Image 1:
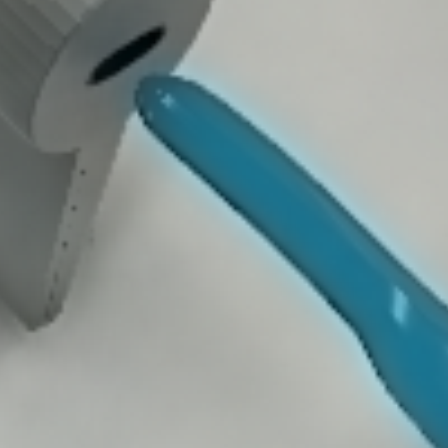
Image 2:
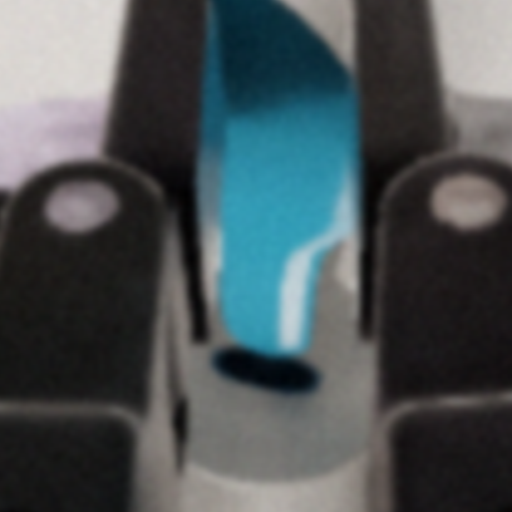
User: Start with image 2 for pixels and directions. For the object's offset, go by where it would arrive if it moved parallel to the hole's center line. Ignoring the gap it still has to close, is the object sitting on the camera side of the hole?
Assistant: No
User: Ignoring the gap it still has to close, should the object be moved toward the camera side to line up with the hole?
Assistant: Yes
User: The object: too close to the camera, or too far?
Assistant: Too far
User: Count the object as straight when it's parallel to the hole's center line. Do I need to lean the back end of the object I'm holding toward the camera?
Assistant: No.
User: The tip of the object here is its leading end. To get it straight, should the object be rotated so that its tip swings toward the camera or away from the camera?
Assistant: Toward the camera
